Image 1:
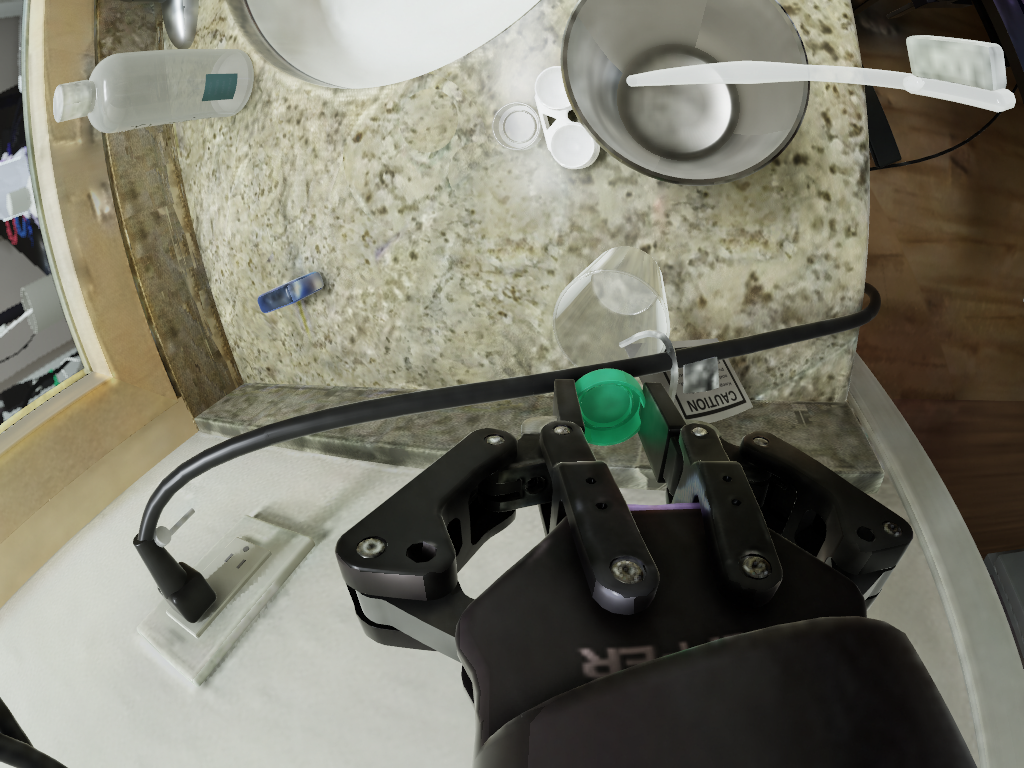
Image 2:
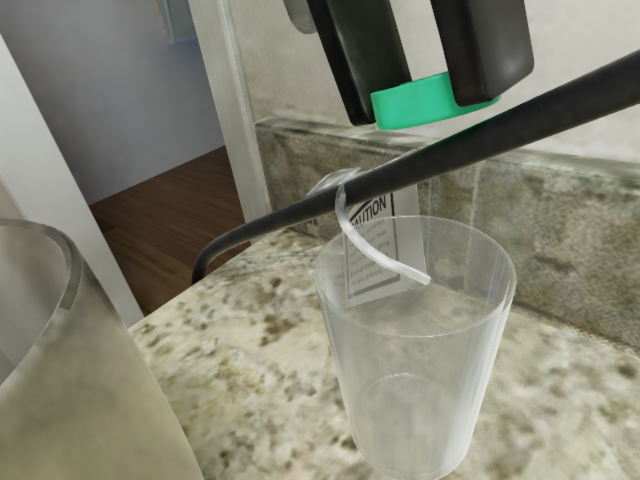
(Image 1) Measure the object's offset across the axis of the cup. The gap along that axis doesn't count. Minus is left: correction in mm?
-7.2 mm
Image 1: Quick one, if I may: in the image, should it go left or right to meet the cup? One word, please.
left
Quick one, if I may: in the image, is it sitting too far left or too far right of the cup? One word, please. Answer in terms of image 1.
right
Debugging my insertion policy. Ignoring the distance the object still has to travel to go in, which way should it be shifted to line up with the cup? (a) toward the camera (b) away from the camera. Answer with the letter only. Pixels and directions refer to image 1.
a
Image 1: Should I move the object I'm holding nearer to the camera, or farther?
I should move it nearer.
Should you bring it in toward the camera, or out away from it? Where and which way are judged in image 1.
In toward the camera
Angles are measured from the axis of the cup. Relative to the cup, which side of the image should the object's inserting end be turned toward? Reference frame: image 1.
Right
